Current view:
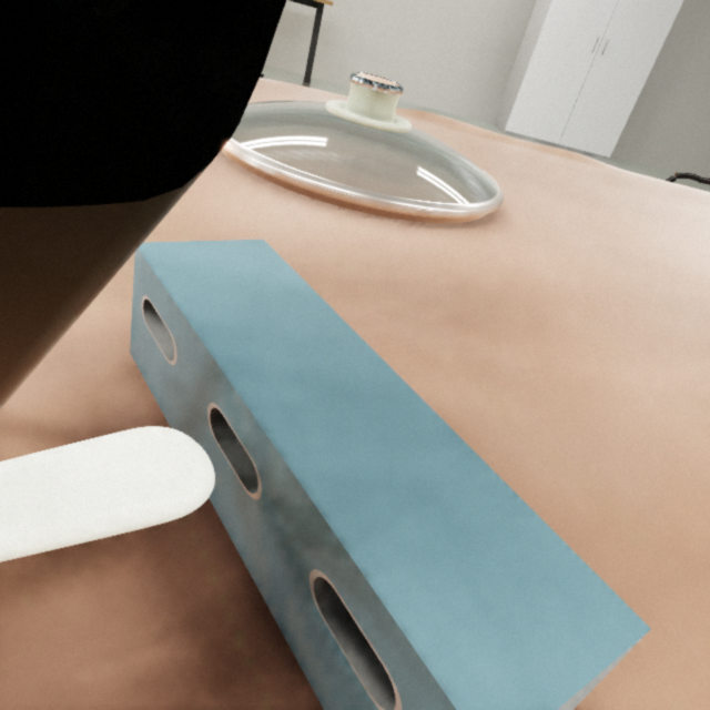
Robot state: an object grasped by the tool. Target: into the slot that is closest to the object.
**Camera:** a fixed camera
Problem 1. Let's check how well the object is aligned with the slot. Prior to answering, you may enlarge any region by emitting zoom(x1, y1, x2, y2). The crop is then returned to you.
zoom(0, 260, 430, 690)
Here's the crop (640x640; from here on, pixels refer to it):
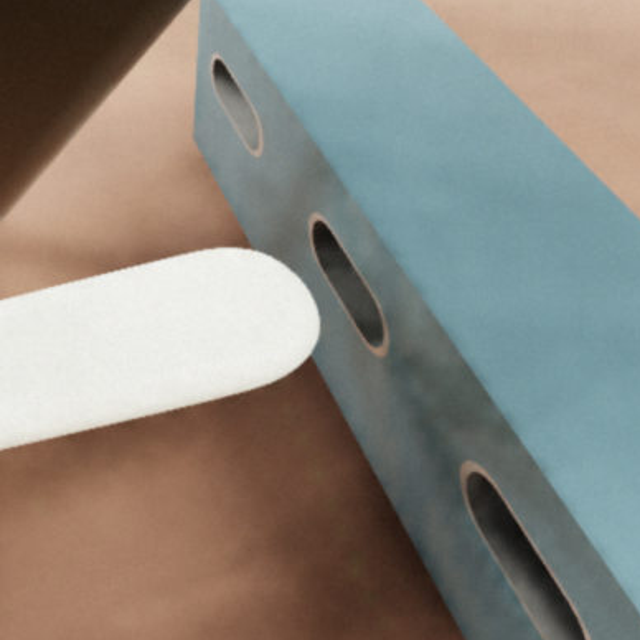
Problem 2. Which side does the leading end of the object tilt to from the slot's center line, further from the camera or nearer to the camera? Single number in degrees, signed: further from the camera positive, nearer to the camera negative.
6
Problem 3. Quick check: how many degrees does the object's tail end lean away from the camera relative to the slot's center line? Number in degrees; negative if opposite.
-6
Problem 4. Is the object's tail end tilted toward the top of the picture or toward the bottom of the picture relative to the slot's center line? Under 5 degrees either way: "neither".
neither
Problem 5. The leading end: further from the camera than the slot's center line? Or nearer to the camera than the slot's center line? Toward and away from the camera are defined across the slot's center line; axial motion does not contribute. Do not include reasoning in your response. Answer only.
Nearer
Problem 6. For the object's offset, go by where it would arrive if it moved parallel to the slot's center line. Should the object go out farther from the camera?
Yes
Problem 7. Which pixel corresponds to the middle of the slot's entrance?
(345, 281)
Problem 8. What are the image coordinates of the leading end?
(308, 295)
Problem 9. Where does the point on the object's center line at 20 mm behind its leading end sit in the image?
(167, 330)
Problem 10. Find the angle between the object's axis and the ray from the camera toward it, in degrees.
64
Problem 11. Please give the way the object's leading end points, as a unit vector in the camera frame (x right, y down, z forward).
[0.74, -0.10, 0.66]
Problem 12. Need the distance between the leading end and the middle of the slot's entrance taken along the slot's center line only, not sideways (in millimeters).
8.0
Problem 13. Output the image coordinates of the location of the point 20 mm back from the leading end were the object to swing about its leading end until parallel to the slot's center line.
(163, 333)
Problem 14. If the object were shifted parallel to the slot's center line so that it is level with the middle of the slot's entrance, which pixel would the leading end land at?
(358, 282)
